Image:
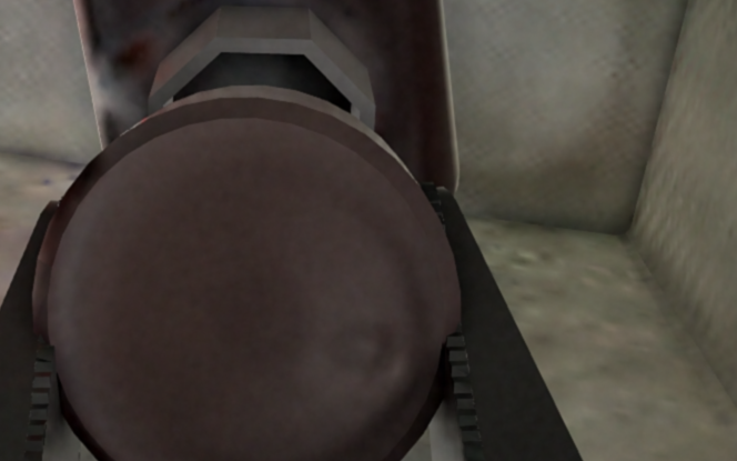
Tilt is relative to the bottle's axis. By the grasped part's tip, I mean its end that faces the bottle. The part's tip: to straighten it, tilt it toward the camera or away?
Toward, by 15°.
